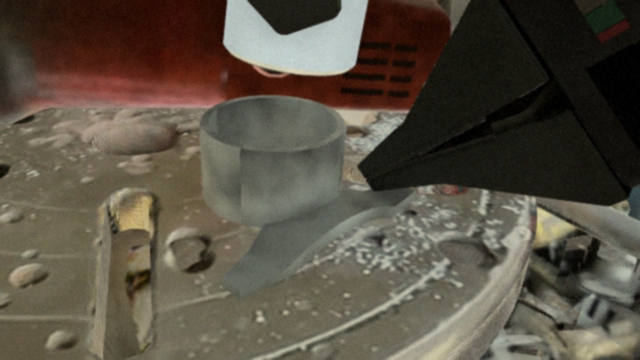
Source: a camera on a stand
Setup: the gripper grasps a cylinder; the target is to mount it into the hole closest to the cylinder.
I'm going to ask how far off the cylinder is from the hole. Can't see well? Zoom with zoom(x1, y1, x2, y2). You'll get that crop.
zoom(170, 0, 460, 290)
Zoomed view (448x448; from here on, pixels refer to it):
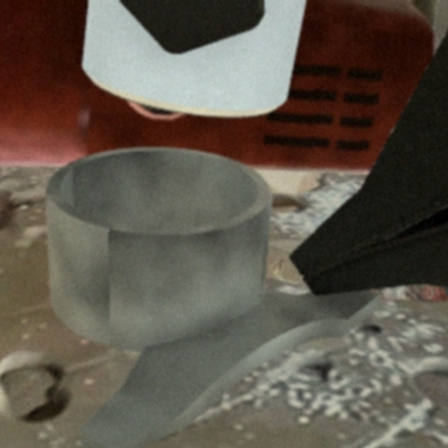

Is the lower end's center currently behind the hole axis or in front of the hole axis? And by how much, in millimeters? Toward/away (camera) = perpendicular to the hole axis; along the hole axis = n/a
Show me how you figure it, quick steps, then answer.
Lower end at (184, 88), hole at (160, 186)
Gap along the axis ≈ 17.8 mm
Pushed straight in, it lands at (181, 186)
Its miss has a component of 0.9 px away from the viewer
Scale that way ≈ 2.21 px/mm
Offset = 0.9 / 2.21 = 0.4 mm
Answer: Behind, 0.4 mm

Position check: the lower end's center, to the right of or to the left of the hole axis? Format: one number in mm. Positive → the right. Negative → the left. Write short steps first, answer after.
Lower end at (184, 88), hole at (160, 186)
Gap along the axis ≈ 17.8 mm
Pushed straight in, it lands at (181, 186)
Its miss has a component of 21.6 px to the right
Scale that way ≈ 5.64 px/mm
Offset = 21.6 / 5.64 = 3.8 mm
Answer: +3.8

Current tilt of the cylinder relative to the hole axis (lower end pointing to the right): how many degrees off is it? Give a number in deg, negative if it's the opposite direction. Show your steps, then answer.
Lower end at (184, 88)
10 mm back along its center line: (193, 29)
If it were straight, that would be at (186, 29)
The difference has a component of 7.2 px to the right
At about 6.1 px/mm, that's 7.2 / 6.1 = 1.2 mm
Its tail end leans asin(1.2 / 10) = 7° that way, so its lower end points to the left
Answer: -7
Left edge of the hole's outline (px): (59, 183)
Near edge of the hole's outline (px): (157, 229)
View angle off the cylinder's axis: 76°
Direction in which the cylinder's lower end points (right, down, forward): [-0.17, 0.90, 0.41]
